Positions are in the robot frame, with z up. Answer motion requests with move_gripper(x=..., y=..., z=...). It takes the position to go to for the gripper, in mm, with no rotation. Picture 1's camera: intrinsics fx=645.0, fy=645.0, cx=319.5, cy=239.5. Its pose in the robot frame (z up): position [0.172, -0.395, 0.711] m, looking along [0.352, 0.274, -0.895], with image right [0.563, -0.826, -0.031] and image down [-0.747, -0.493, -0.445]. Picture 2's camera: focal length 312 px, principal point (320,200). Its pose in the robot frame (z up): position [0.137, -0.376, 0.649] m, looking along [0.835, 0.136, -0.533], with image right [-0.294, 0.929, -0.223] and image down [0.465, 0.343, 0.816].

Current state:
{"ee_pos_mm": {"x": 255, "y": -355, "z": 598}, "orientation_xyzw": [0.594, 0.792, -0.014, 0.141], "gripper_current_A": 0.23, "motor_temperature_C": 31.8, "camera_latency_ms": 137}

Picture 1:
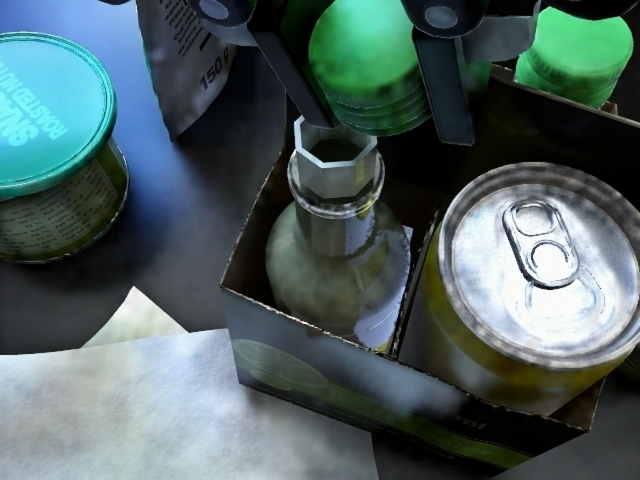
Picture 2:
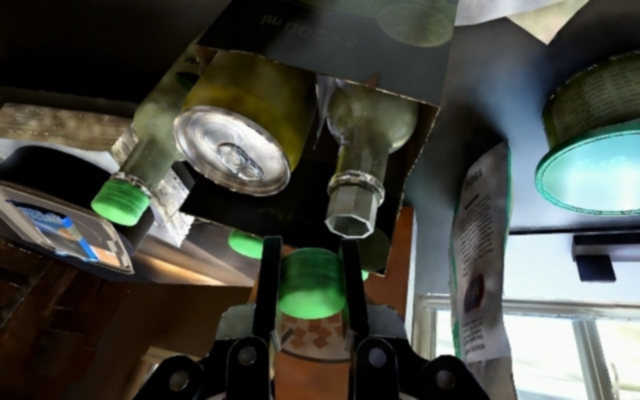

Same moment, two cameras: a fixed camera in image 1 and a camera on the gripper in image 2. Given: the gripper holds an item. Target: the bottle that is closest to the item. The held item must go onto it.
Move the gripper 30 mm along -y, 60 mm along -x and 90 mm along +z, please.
move_gripper(x=195, y=-385, z=688)

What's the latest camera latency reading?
137 ms

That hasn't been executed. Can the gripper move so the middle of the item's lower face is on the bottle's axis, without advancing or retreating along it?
move_gripper(x=250, y=-344, z=598)
